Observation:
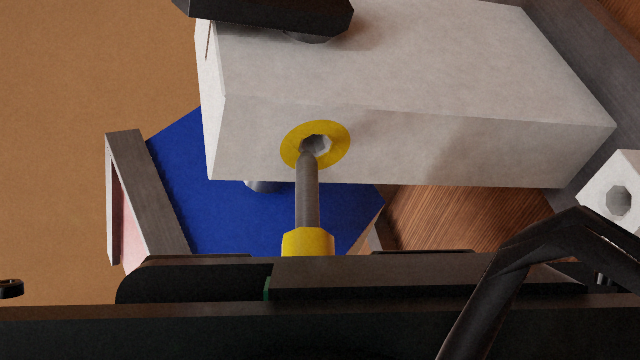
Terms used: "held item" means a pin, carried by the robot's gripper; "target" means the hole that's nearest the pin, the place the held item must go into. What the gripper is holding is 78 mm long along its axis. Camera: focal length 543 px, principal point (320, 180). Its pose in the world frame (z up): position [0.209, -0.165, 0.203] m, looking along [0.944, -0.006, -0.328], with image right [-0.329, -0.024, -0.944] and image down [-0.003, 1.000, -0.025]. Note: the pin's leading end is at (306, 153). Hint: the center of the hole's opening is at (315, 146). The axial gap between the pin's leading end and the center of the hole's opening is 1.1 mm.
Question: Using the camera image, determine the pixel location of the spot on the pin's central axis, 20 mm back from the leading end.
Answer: (307, 198)

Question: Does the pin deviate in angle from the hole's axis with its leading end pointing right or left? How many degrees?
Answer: Right, 11 degrees

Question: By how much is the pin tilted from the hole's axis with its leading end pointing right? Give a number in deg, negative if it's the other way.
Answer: 11

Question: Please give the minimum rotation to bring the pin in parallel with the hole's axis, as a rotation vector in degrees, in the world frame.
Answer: [-7, -6, 7]

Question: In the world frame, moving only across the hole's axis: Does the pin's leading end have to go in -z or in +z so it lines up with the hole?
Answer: -z

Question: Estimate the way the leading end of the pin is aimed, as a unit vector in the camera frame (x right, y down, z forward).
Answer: [-0.02, -0.80, 0.60]

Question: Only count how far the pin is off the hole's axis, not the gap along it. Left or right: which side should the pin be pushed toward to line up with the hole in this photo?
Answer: right

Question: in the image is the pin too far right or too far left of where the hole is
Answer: too far left

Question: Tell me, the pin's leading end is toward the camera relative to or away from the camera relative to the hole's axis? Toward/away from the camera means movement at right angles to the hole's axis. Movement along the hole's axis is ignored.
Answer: Away

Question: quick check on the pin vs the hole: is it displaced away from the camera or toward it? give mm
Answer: away from the camera, 0.9 mm

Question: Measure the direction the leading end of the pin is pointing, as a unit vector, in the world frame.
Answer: [0.58, -0.80, -0.16]

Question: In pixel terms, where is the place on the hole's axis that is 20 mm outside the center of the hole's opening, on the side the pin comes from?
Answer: (327, 188)

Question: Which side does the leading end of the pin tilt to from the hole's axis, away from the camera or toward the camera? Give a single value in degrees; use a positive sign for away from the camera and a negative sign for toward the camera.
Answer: -2

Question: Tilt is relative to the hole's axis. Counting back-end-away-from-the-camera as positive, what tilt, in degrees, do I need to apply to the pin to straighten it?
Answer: -2 degrees

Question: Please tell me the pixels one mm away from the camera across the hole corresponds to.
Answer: 1.9

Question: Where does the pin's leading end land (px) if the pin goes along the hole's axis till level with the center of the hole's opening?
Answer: (306, 151)

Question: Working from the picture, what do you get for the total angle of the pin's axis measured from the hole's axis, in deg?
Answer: 11 degrees
